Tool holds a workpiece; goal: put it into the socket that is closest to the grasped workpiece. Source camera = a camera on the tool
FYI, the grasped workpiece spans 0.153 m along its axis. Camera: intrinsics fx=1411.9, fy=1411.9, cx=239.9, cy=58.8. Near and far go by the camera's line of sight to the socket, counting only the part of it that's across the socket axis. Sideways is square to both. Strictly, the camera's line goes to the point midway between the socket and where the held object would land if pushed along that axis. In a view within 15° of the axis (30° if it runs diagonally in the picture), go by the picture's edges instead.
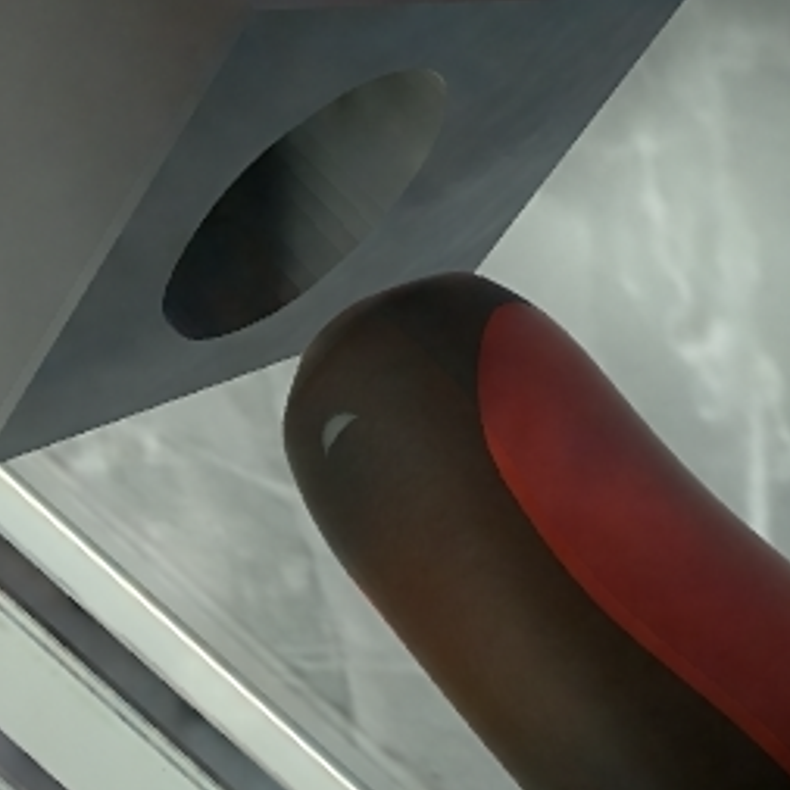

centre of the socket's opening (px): (311, 209)
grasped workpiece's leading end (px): (346, 328)
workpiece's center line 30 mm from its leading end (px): (701, 719)
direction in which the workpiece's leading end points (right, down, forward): [-0.63, -0.65, 0.43]
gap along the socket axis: 7.6 mm
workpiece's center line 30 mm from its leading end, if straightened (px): (701, 721)
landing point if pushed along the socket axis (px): (272, 246)
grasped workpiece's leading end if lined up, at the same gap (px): (386, 290)
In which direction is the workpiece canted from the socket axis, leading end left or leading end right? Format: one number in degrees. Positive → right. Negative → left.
0
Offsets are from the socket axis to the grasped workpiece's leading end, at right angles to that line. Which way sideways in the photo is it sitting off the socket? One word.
left
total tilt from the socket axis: 2 deg
